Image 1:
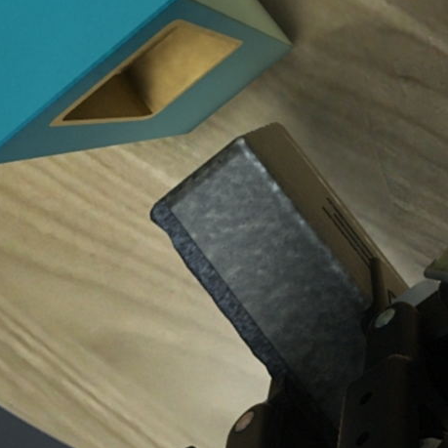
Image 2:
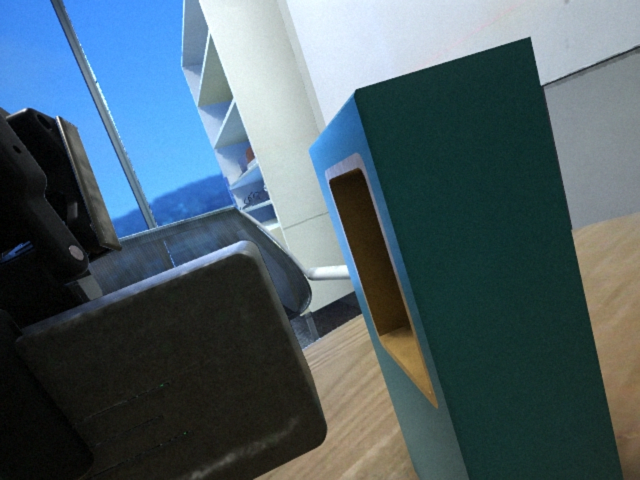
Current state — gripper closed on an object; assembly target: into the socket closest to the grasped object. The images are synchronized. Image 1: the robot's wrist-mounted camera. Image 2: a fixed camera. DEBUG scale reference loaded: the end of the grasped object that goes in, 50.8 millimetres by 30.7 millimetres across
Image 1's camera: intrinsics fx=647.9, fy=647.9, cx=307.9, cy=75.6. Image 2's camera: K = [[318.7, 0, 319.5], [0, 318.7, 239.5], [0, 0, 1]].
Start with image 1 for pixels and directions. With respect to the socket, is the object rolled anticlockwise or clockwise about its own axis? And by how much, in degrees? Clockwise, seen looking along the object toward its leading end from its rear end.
1° anticlockwise

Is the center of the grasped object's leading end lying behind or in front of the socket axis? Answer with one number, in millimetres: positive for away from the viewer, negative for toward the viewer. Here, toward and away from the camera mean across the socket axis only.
6

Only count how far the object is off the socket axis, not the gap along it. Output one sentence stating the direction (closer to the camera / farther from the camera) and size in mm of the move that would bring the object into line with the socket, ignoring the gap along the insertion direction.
Move it 6 mm closer to the camera.

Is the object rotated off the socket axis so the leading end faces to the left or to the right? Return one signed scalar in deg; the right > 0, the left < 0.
-1

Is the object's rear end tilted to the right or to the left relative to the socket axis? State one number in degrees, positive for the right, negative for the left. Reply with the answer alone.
1

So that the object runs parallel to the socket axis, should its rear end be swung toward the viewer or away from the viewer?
toward

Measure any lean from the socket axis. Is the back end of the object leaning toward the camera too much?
No

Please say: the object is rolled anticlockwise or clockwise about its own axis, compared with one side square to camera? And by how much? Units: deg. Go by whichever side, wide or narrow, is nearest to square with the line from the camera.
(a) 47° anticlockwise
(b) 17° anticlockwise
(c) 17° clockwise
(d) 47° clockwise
b
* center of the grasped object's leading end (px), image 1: [219, 158]
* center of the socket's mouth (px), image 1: [160, 78]
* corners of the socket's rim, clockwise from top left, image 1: [57, 122], [174, 24], [237, 45], [151, 115]
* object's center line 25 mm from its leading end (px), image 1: [276, 232]
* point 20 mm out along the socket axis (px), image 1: [205, 137]
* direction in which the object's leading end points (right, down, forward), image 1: [-0.62, -0.78, 0.08]
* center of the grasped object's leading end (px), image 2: [289, 325]
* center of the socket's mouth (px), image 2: [372, 272]
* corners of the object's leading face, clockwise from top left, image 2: [255, 237], [313, 375], [332, 439], [251, 249]
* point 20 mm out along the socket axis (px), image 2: [303, 299]
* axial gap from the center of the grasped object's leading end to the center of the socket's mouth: 26 mm
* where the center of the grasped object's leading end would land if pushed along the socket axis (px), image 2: [376, 291]
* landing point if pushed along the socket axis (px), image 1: [163, 83]

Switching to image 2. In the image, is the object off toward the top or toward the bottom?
Bottom

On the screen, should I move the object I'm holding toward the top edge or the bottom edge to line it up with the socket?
top
